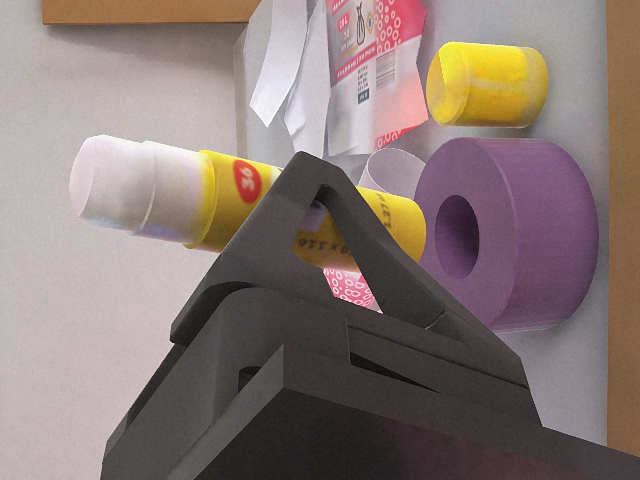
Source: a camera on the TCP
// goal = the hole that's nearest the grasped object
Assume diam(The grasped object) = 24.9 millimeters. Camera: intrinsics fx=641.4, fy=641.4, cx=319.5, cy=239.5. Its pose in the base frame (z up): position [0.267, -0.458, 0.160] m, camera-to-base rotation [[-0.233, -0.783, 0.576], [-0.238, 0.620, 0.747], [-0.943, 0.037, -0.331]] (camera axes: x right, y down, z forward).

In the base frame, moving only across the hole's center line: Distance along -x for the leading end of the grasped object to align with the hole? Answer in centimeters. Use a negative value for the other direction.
0.16
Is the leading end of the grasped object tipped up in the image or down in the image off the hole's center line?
Down
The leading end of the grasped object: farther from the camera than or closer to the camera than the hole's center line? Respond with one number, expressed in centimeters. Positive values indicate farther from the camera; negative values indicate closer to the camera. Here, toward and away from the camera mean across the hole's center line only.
0.21
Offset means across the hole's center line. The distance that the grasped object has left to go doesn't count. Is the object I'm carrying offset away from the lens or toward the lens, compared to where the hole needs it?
It's offset away from the lens.
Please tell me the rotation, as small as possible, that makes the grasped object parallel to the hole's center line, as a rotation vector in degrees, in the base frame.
[-18, 1, 0]
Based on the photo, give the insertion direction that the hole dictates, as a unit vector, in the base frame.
[0.00, 0.00, -1.00]
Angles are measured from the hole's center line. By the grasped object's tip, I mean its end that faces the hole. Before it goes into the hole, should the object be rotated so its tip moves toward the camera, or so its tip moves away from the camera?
It should be rotated so its tip moves toward the camera.
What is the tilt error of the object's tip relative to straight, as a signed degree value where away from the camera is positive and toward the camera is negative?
+16°
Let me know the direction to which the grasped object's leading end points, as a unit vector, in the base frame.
[0.03, 0.32, -0.95]
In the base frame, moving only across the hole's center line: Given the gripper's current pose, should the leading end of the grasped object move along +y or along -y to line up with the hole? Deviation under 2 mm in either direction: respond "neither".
neither
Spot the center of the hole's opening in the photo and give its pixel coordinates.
(455, 237)
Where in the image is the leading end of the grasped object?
(399, 238)
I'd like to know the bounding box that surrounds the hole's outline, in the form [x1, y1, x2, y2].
[434, 194, 479, 279]
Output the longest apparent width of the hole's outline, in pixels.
85
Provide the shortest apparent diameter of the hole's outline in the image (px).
45
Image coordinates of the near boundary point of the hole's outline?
(479, 236)
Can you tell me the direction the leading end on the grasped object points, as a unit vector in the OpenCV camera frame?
[0.81, 0.14, 0.56]
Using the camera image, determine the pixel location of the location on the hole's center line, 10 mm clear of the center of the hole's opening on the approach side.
(427, 238)
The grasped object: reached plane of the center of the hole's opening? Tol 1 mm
No
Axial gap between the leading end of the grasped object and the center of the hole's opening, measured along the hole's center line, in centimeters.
1.85 cm
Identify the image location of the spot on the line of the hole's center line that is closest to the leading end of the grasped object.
(402, 239)
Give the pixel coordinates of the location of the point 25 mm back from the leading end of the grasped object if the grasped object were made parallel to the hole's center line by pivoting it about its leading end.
(322, 241)
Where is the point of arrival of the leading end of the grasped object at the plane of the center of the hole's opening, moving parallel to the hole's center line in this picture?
(452, 235)
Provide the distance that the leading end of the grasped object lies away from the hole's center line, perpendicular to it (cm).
0.21
